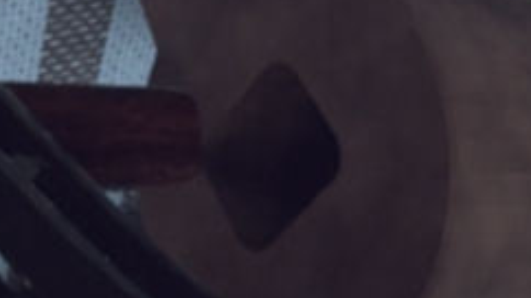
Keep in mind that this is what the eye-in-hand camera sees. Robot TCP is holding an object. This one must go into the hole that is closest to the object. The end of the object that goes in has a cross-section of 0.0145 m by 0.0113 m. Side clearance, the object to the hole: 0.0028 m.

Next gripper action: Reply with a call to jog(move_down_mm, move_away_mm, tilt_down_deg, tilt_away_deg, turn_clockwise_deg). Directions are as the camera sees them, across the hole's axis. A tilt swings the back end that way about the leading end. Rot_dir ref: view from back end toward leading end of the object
jog(1.5, -7.0, -1, 0, -32)
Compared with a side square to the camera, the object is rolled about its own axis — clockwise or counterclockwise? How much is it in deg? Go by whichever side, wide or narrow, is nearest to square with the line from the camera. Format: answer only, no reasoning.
7.5° counterclockwise
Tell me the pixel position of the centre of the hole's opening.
(266, 156)
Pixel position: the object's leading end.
(169, 141)
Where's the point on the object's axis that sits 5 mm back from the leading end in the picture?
(136, 140)
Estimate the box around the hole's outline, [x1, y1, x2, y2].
[194, 48, 352, 265]
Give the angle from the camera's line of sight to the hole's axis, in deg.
45.4
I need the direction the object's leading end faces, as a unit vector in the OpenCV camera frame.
[0.81, 0.10, 0.58]
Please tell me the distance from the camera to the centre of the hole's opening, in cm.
12.2 cm
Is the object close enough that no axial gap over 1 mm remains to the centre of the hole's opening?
No
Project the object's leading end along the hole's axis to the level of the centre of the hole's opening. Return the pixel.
(226, 143)
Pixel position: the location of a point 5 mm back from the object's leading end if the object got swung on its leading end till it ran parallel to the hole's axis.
(135, 139)
